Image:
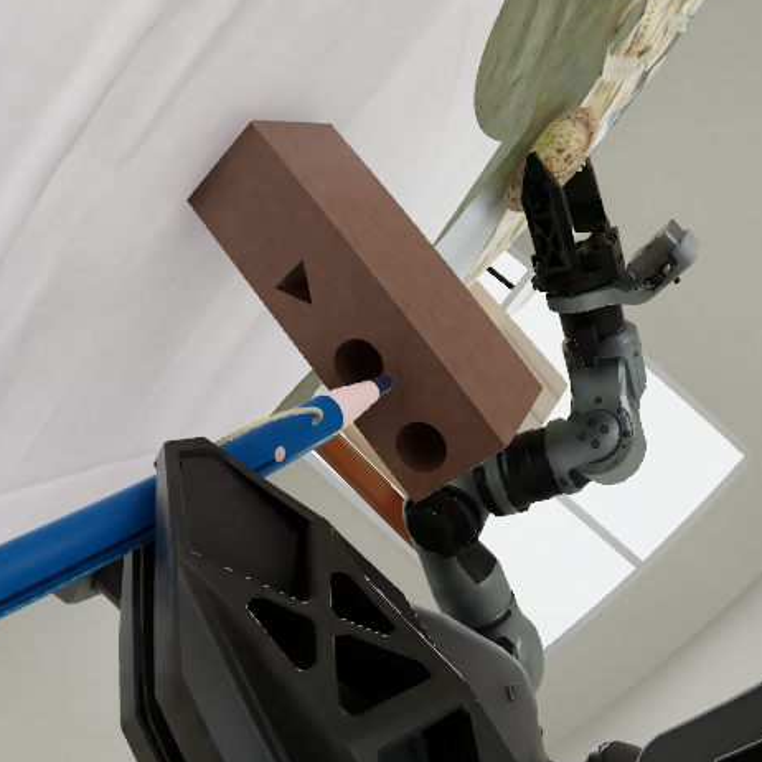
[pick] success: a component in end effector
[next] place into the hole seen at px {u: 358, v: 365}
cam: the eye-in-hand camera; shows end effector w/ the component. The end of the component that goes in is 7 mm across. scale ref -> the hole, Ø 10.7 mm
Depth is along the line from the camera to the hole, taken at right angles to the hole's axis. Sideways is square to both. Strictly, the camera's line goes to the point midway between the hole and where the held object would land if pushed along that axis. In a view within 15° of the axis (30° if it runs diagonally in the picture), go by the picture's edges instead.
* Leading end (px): x=391, y=379
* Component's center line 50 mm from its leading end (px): x=202, y=480
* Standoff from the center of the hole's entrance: 1.1 mm
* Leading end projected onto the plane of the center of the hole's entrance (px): x=393, y=377
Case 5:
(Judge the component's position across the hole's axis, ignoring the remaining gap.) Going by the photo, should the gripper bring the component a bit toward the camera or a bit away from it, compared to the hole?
A bit away from the camera, 4.9 mm.
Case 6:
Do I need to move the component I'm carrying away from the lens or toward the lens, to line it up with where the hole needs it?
I need to move it away from the lens.
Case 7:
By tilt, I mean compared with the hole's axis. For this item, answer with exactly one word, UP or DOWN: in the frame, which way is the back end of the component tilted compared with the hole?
UP
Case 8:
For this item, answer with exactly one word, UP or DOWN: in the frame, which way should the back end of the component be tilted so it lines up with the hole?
DOWN
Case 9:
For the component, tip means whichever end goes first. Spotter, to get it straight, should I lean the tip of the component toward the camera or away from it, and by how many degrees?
Away from the camera, 4°
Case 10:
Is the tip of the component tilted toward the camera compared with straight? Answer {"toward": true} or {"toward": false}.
{"toward": true}
